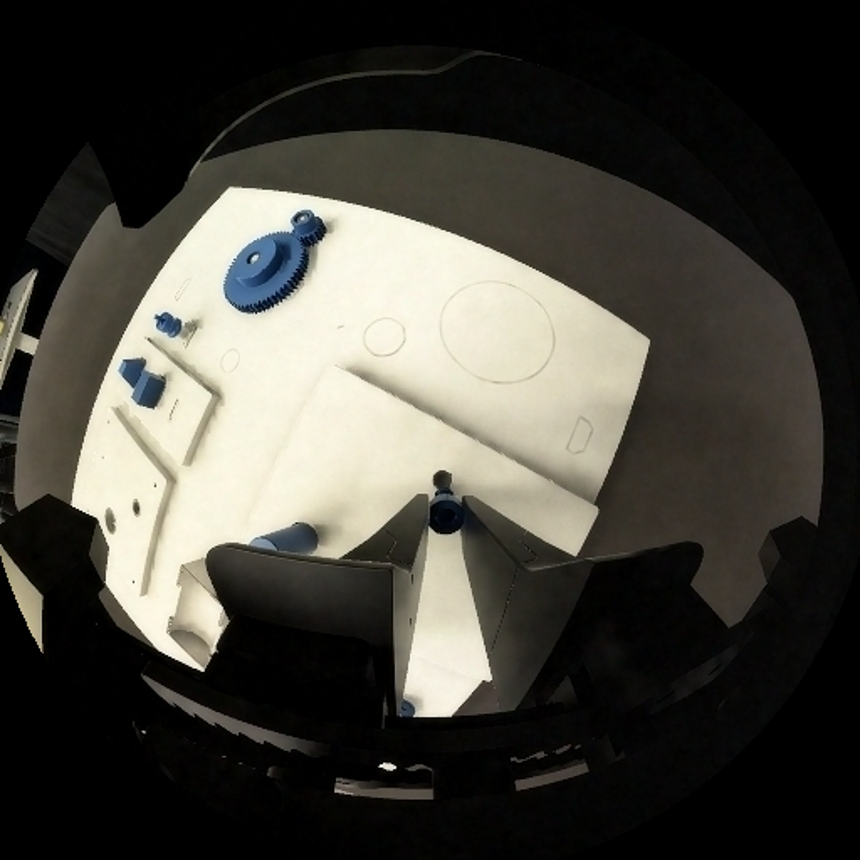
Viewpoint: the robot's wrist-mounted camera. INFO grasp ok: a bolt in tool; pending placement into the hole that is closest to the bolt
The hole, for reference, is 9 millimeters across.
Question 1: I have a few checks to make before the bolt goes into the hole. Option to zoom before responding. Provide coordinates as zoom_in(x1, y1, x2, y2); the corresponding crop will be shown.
zoom_in(350, 420, 520, 590)
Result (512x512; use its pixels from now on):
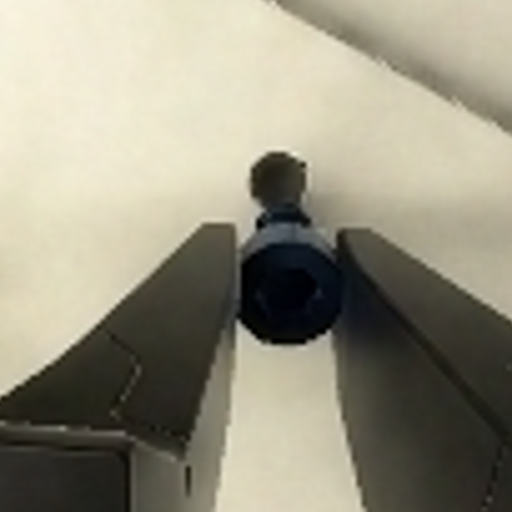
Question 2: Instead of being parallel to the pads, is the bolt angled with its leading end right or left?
Right
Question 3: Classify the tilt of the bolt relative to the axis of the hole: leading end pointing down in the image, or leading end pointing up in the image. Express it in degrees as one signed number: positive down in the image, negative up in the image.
-11
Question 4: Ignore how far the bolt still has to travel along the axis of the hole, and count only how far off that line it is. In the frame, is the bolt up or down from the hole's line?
It's down from the line in the frame.
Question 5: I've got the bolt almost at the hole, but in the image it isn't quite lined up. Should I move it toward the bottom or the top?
top
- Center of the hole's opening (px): (279, 181)
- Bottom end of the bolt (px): (283, 229)
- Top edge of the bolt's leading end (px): (283, 200)
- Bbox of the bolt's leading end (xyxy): [254, 201, 311, 257]
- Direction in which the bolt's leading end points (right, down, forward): [0.02, -0.05, 1.00]
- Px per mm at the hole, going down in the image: 6.8
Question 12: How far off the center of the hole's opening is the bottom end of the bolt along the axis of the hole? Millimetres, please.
Can't tell exactly from nearly end-on: about 3 to 18 mm. A side view would settle it.
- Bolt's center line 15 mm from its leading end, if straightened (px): (284, 239)
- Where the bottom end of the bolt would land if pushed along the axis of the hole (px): (282, 226)
